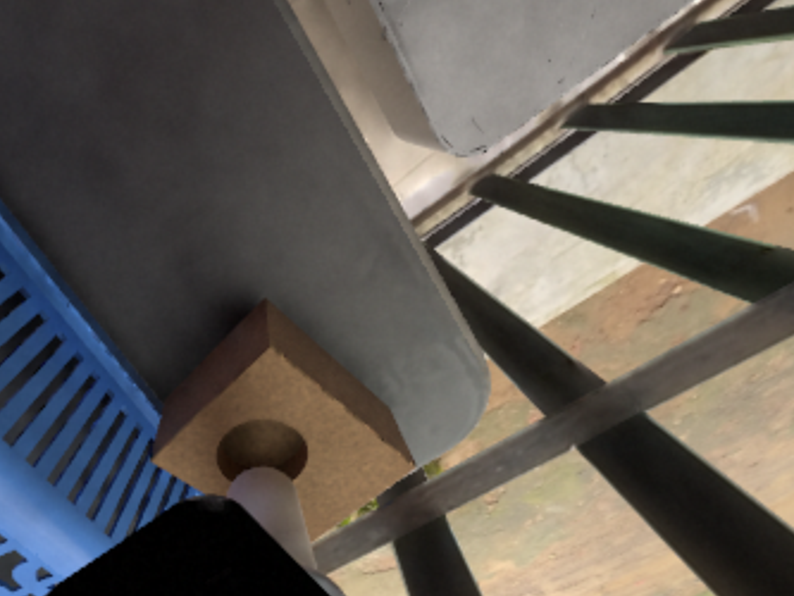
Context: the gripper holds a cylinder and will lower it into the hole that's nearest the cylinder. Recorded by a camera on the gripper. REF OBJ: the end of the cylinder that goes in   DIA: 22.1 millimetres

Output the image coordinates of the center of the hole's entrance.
(262, 456)
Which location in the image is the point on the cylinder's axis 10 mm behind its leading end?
(262, 513)
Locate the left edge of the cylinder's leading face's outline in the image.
(226, 502)
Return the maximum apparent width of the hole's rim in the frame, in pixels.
92
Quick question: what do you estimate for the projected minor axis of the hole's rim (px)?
70
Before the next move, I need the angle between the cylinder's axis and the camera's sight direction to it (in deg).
21.7
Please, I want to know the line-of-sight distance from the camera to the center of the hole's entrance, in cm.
14.1 cm
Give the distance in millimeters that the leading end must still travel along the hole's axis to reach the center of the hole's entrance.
6 mm
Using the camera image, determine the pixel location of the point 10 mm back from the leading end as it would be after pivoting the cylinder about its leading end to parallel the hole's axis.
(263, 525)
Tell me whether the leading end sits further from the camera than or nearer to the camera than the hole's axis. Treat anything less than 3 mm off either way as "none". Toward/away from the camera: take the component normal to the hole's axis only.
Further
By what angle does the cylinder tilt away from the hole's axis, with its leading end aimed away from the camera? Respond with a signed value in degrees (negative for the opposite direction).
24.1
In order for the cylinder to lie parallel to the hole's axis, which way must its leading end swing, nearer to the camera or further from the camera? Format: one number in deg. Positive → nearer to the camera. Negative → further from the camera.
24.1
